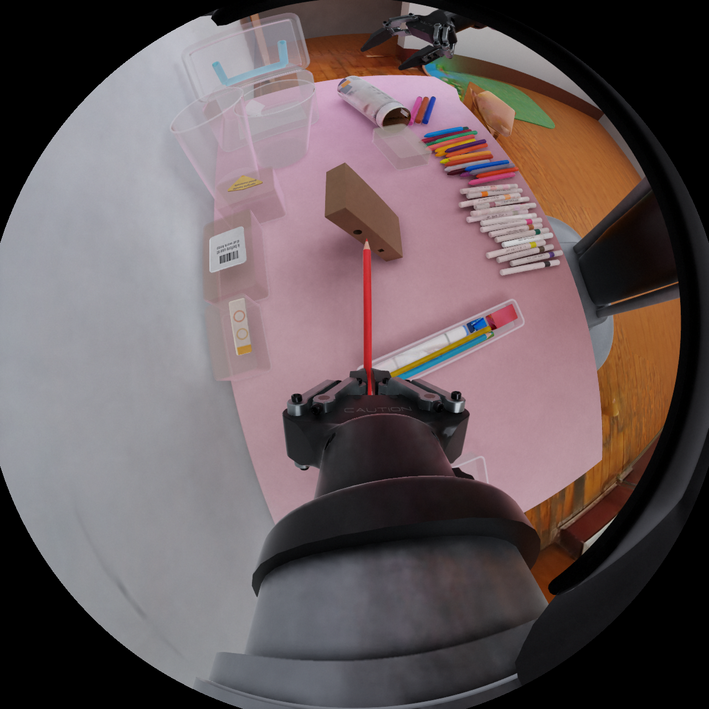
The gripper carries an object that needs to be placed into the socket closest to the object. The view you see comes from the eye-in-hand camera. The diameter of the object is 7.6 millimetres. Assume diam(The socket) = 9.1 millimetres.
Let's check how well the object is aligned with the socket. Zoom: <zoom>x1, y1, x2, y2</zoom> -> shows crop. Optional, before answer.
<zoom>320, 190, 420, 290</zoom>
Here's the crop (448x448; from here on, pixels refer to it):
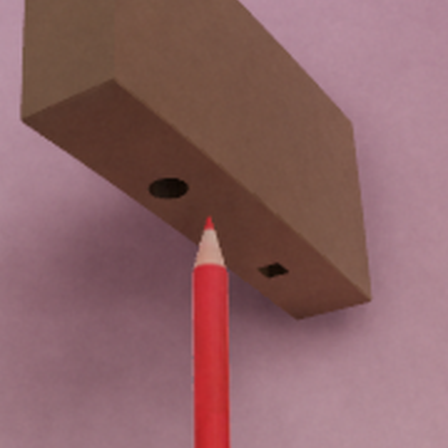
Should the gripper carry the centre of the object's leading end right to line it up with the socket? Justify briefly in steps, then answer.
Leading end at (209, 217), socket at (168, 188)
Gap along the axis ≈ 9.7 mm
Pushed straight in, it lands at (207, 181)
Its miss has a component of 38.8 px right
Scale that way ≈ 4.51 px/mm
Offset = 38.8 / 4.51 = 8.6 mm
Answer: no
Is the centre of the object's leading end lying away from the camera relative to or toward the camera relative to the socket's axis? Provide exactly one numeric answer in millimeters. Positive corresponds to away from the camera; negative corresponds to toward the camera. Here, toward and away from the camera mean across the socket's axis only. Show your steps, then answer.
Leading end at (209, 217), socket at (168, 188)
Gap along the axis ≈ 9.7 mm
Pushed straight in, it lands at (207, 181)
Its miss has a component of 5.7 px toward the camera
Scale that way ≈ 2.32 px/mm
Offset = 5.7 / 2.32 = 2.5 mm
Answer: -2.5
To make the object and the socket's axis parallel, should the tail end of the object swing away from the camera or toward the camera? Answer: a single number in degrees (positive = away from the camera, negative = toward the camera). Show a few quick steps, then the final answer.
Leading end at (209, 217)
30 mm back along its center line: (210, 342)
If it were straight, that would be at (215, 338)
The difference has a component of 3.8 px away from the camera
At about 1.95 px/mm, that's 3.8 / 1.95 = 1.9 mm
Its tail end leans asin(1.9 / 30) = 4° that way, so its leading end points toward the camera
Answer: -4
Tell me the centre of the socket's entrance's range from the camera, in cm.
26.6 cm
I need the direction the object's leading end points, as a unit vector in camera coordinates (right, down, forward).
[0.00, -1.00, 0.02]
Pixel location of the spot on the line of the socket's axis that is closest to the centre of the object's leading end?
(169, 224)
